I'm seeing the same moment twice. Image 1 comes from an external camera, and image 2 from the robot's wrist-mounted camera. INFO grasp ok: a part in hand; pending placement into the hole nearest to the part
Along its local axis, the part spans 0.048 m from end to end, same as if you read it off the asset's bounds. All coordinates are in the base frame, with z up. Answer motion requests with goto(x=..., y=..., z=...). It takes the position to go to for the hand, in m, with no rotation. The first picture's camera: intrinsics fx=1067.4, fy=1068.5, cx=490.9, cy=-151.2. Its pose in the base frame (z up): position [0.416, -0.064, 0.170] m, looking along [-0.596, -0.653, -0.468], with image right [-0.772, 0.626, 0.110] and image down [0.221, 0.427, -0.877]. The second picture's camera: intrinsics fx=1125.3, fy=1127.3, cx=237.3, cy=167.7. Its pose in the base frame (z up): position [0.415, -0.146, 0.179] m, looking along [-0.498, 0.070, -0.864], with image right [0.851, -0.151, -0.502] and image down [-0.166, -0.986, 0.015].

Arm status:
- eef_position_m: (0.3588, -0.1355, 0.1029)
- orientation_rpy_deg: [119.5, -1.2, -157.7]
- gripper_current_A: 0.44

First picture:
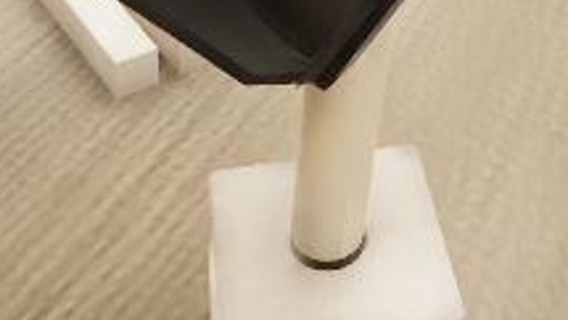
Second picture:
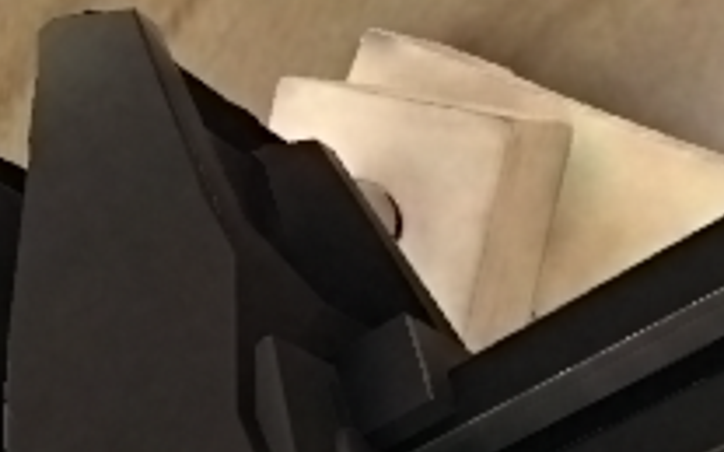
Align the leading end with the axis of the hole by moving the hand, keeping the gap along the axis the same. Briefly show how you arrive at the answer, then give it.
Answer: Now at (0.3588, -0.1355, 0.1029)
Move by (-0.0004, -0.0002, 0.0000)
x: 0.3588 - 0.0004 = 0.3584
y: -0.1355 - 0.0002 = -0.1357
z: 0.1029 + 0.0000 = 0.1029
Answer: goto(x=0.3584, y=-0.1357, z=0.1029)
